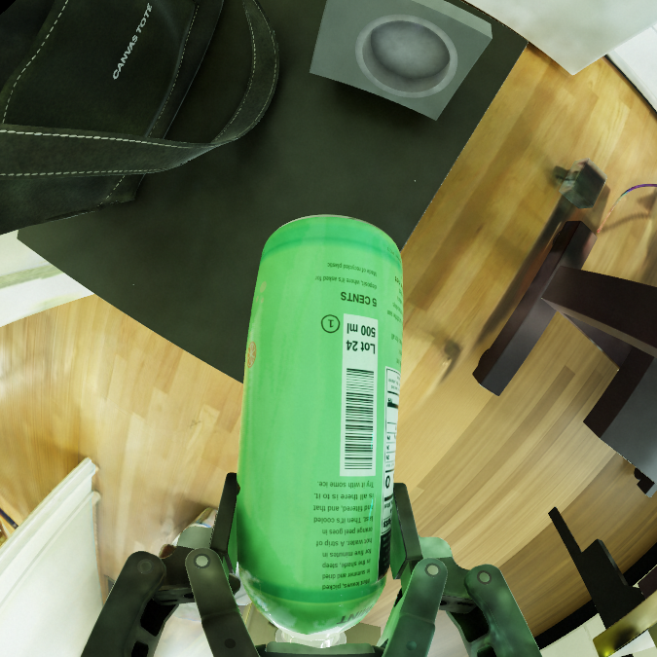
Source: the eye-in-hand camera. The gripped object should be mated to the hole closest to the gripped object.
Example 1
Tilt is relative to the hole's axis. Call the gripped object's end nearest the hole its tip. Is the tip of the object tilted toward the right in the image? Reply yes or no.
no

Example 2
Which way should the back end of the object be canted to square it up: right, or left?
It should be canted left.

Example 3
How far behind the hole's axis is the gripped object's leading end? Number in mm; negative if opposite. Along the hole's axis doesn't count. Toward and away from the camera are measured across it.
14.4

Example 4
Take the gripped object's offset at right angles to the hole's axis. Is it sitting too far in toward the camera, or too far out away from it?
Too far out away from it

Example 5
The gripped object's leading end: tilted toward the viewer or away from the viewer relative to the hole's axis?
away

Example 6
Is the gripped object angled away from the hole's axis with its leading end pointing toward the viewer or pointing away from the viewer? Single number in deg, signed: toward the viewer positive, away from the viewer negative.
-3

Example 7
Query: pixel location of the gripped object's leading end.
(332, 248)

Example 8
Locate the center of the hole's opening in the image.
(405, 57)

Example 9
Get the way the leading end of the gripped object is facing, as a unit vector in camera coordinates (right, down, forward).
[0.05, -0.97, 0.22]

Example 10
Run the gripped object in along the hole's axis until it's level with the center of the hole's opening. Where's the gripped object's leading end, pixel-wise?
(402, 72)

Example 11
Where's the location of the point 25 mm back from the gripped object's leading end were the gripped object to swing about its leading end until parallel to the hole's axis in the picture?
(317, 293)

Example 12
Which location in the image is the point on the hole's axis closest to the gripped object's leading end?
(333, 232)
